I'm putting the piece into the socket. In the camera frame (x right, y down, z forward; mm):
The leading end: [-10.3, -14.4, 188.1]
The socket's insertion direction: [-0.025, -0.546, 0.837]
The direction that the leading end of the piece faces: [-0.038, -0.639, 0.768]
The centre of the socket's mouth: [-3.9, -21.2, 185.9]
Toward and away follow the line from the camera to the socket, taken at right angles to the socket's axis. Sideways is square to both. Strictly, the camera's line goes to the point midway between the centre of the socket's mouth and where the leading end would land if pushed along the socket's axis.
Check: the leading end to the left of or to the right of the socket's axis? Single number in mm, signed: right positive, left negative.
-6

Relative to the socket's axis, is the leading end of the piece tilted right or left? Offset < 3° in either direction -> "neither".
neither

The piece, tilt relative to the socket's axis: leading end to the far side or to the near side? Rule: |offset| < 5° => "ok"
near side

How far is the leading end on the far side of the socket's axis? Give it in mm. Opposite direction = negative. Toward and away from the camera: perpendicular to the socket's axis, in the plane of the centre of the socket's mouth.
7
